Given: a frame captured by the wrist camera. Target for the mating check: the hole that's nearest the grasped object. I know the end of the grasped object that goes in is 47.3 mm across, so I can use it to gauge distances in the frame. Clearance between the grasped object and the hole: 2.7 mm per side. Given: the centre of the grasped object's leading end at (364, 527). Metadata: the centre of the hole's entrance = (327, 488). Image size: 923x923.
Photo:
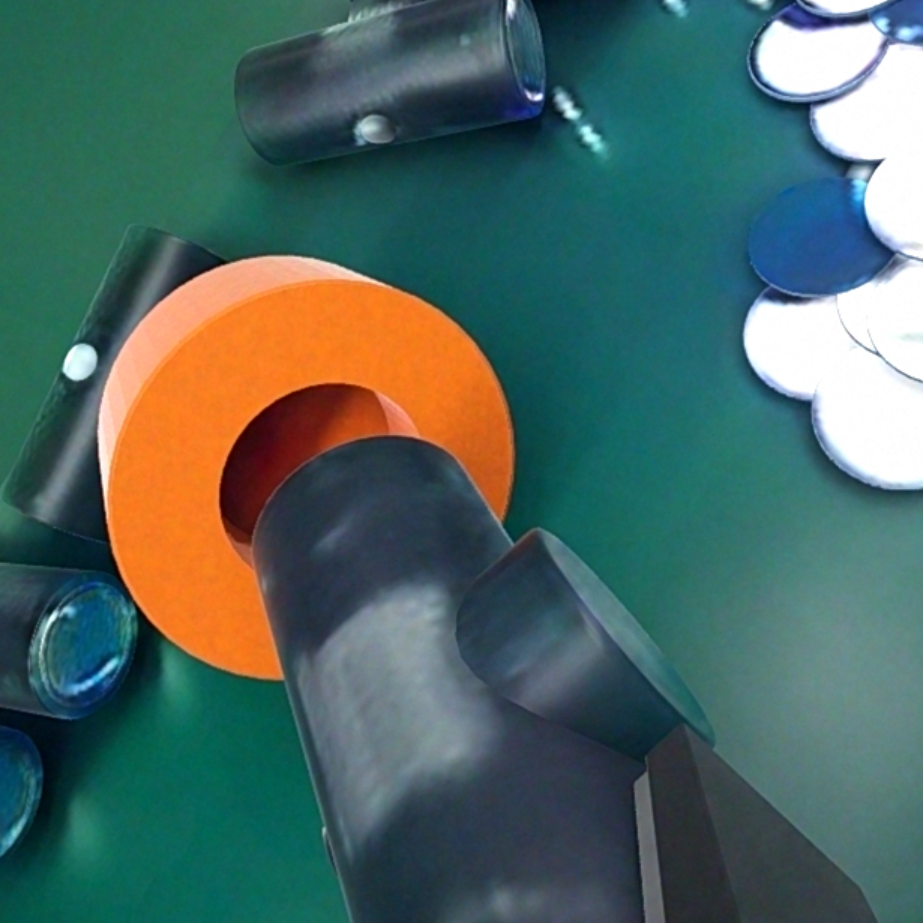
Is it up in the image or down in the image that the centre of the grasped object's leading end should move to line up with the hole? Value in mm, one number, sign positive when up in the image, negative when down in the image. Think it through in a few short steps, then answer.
Leading end at (364, 527), hole at (327, 488)
Gap along the axis ≈ 36.2 mm
Pushed straight in, it lands at (318, 469)
Its miss has a component of 19.6 px up in the image
Scale that way ≈ 3.89 px/mm
Offset = 19.6 / 3.89 = 5.0 mm
=> -5.0

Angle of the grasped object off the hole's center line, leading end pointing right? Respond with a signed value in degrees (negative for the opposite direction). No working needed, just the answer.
1

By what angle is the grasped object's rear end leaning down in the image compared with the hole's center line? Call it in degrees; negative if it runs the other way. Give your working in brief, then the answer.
Leading end at (364, 527)
50 mm back along its center line: (456, 730)
If it were straight, that would be at (466, 652)
The difference has a component of 85.0 px down in the image
At about 5.75 px/mm, that's 85.0 / 5.75 = 14.8 mm
Its rear end leans asin(14.8 / 50) = 17° that way, so its leading end points up in the image
=> 17

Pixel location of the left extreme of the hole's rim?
(218, 502)

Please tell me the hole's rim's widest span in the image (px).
219

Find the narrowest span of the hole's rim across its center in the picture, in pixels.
194

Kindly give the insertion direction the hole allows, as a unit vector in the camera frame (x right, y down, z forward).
[-0.35, -0.20, 0.92]

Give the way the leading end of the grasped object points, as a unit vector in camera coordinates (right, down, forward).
[-0.32, -0.48, 0.82]

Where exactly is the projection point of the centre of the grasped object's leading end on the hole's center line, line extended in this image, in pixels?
(375, 548)
